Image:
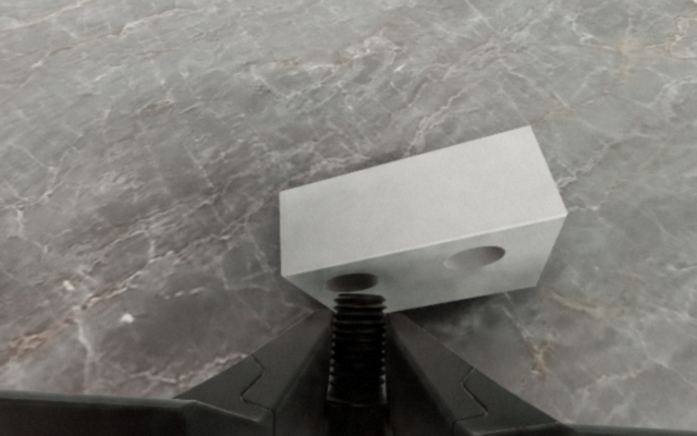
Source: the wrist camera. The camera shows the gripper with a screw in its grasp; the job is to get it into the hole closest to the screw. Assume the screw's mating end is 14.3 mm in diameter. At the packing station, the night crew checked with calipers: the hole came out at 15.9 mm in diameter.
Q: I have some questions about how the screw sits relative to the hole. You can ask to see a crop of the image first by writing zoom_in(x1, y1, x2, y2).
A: zoom_in(190, 156, 470, 436)
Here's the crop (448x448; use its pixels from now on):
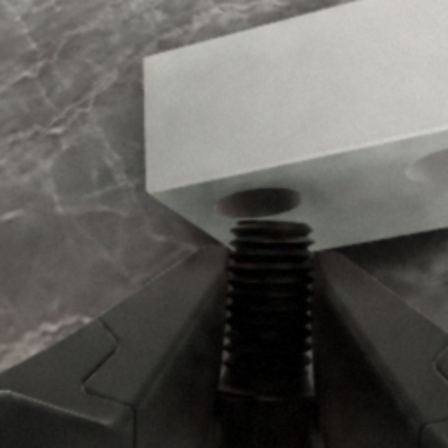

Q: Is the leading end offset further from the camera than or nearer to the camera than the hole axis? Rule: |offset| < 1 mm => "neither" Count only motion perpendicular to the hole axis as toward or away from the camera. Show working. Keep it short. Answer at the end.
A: Leading end at (272, 222), hole at (258, 203)
Gap along the axis ≈ 5.1 mm
Pushed straight in, it lands at (269, 193)
Its miss has a component of 9.3 px nearer to the camera
Scale that way ≈ 1.91 px/mm
Offset = 9.3 / 1.91 = 4.9 mm
=> Nearer

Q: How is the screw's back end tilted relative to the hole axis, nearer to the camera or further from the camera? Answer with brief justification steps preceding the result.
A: If it were straight, the screw would be seen about 73° from end-on
It's seen about 86° from end-on
Its back end leans 86 - 73 = 13° further from the camera, so its leading end points nearer to the camera
=> Further

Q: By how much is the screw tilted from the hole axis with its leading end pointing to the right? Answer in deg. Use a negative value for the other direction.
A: 10
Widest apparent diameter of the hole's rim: 90 px
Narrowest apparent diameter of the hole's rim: 29 px
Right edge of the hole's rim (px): (303, 198)
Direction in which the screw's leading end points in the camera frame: [0.05, -0.97, 0.26]
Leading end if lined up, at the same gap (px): (262, 232)
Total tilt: 16°
